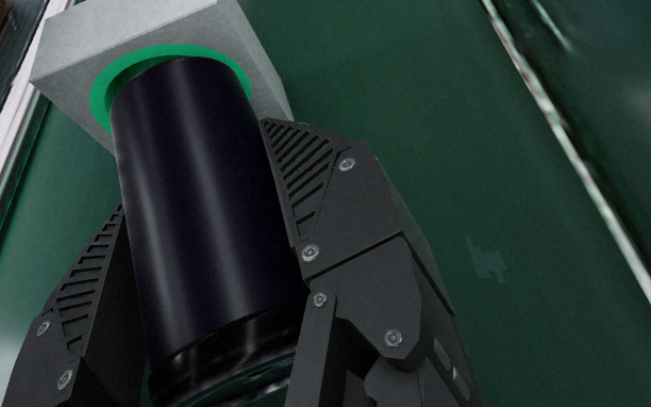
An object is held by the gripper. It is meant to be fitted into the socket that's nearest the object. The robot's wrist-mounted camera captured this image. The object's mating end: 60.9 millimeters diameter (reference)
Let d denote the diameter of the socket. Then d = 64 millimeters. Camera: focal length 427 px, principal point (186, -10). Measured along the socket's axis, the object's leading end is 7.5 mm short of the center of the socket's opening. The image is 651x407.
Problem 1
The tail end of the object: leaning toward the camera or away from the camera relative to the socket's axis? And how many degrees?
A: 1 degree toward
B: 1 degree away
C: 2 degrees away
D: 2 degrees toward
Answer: C
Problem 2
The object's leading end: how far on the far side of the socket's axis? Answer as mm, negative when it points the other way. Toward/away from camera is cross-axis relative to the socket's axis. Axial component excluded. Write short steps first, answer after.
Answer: Leading end at (176, 102), socket at (171, 101)
Gap along the axis ≈ 7.5 mm
Pushed straight in, it lands at (175, 89)
Its miss has a component of 11.4 px toward the camera
Scale that way ≈ 1.35 px/mm
Offset = 11.4 / 1.35 = 8.4 mm
Answer: -8.4
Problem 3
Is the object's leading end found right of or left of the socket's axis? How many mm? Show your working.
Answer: Leading end at (176, 102), socket at (171, 101)
Gap along the axis ≈ 7.5 mm
Pushed straight in, it lands at (175, 89)
Its miss has a component of 4.7 px right
Scale that way ≈ 2.1 px/mm
Offset = 4.7 / 2.1 = 2.2 mm
Answer: Right, 2.2 mm
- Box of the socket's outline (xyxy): [104, 55, 237, 140]
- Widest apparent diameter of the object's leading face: 135 px
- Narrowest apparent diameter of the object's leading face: 79 px
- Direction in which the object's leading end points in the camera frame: [-0.27, -0.61, 0.75]
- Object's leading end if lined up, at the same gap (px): (172, 114)
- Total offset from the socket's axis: 8.7 mm
